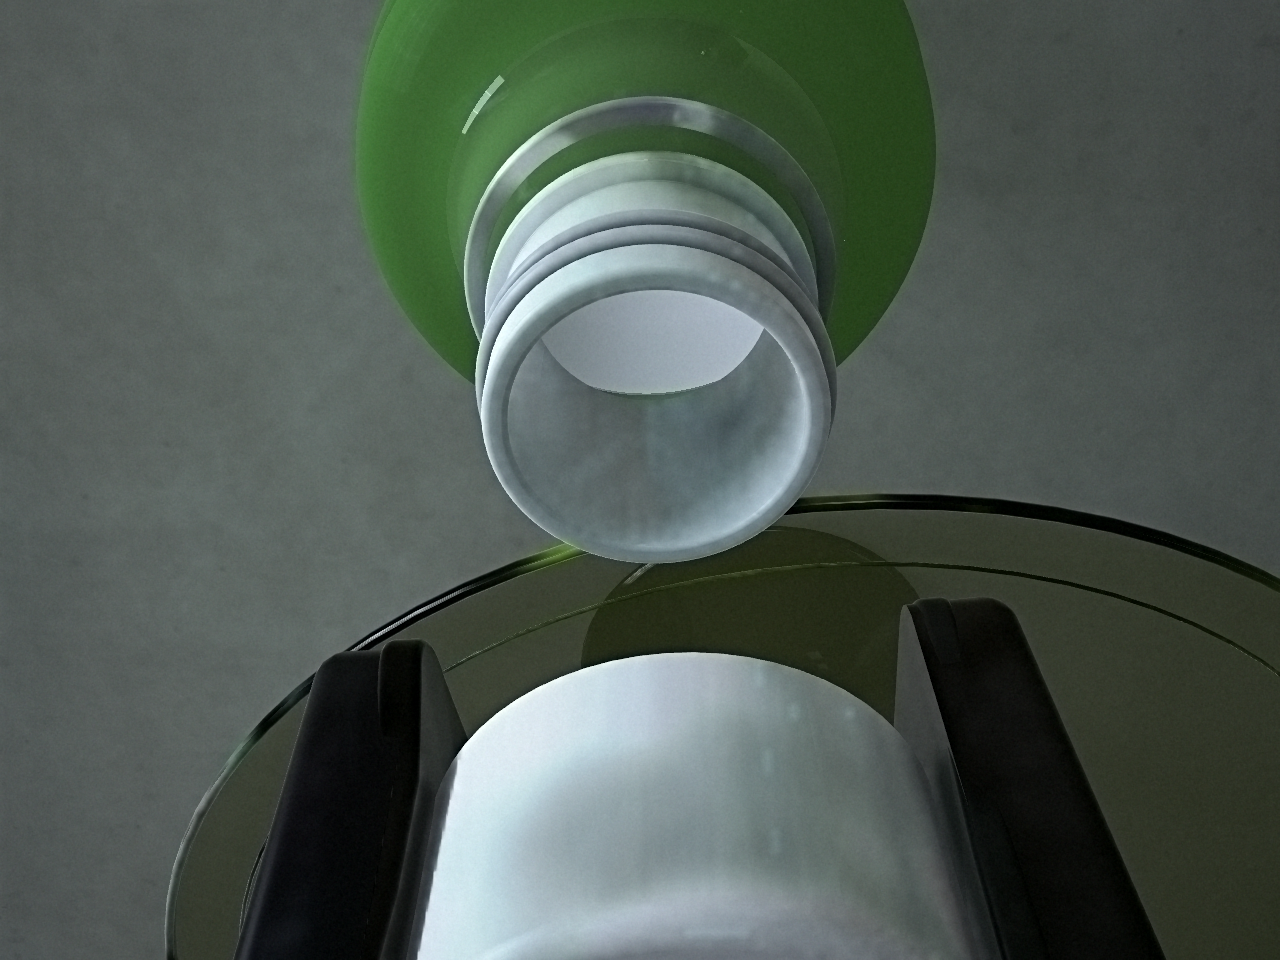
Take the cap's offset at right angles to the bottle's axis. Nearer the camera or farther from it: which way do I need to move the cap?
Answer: Nearer the camera.
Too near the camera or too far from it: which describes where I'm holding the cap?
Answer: Too far from it.
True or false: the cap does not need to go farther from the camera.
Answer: True
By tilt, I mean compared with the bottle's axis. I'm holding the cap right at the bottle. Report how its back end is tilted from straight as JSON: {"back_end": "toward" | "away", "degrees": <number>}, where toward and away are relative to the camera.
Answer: {"back_end": "toward", "degrees": 4}
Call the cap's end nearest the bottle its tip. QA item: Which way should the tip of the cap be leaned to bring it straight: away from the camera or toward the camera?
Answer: The tip should be leaned 4° toward the camera.
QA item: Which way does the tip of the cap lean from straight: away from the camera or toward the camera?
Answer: The tip leans 4° away from the camera.
